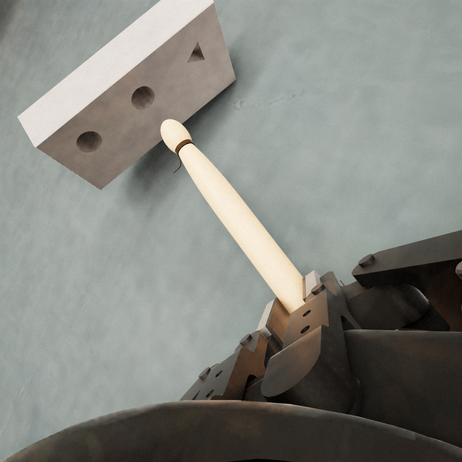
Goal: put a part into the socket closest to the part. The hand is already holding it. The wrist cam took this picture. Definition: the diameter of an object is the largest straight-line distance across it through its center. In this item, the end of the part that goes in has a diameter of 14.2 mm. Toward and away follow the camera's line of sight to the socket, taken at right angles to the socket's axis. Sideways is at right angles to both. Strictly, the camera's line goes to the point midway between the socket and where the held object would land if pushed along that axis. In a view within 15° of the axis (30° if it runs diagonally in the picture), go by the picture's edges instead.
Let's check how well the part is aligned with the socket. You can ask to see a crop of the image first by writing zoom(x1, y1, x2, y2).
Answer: zoom(90, 40, 220, 170)
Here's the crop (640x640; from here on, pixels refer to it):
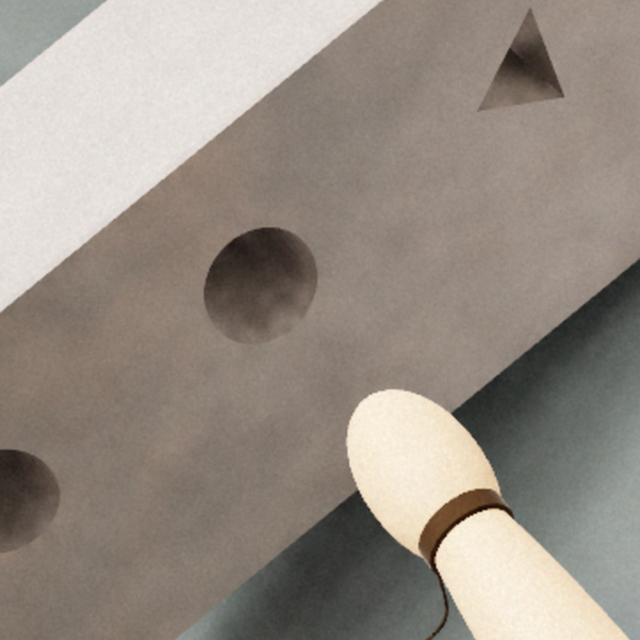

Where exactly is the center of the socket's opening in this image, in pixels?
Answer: [261, 287]

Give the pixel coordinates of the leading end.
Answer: [370, 406]

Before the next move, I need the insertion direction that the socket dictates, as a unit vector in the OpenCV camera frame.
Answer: [-0.59, -0.71, 0.38]

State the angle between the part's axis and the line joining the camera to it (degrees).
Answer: 54 deg

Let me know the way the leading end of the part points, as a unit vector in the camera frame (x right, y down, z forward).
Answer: [-0.58, -0.78, 0.22]

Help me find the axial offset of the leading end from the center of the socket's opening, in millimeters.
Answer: 27.9 mm

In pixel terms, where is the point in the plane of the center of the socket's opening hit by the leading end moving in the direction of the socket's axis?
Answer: [255, 275]

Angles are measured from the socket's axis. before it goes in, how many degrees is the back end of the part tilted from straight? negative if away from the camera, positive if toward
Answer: -9°

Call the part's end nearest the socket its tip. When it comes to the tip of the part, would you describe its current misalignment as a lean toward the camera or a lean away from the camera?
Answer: Toward

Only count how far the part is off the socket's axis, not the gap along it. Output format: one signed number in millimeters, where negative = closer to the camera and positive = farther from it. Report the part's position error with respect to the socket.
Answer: -2.0
